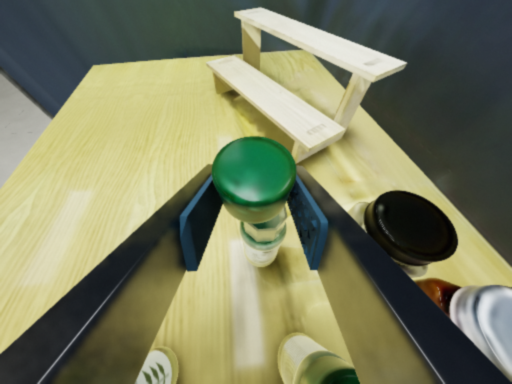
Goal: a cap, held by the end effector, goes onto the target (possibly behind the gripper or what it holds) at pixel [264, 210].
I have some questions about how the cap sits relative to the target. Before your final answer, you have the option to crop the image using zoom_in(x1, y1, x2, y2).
zoom_in(200, 110, 320, 230)
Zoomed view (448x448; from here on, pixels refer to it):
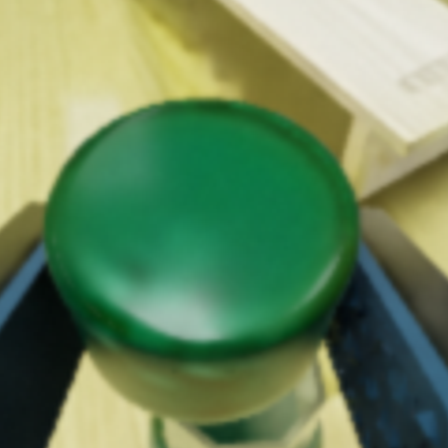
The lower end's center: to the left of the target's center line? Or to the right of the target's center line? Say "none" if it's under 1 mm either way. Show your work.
Lower end at [203, 306], target at [240, 373]
Gap along the axis ≈ 19.9 mm
Pushed straight on, it lands at [203, 371]
Its miss has a component of 37.7 px left
Scale that way ≈ 5.99 px/mm
Offset = 37.7 / 5.99 = 6.3 mm
Final answer: left
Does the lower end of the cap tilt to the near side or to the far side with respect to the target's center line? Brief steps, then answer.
Lower end at [203, 306]
20 mm back along its center line: [202, 223]
If it were straight, that would be at [203, 211]
The difference has a component of 11.3 px to the near side
At about 6.72 px/mm, that's 11.3 / 6.72 = 1.7 mm
Its top leans asin(1.7 / 20) = 5° that way, so its lower end points to the far side
Final answer: far side
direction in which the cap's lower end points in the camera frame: [0.00, 0.47, 0.88]
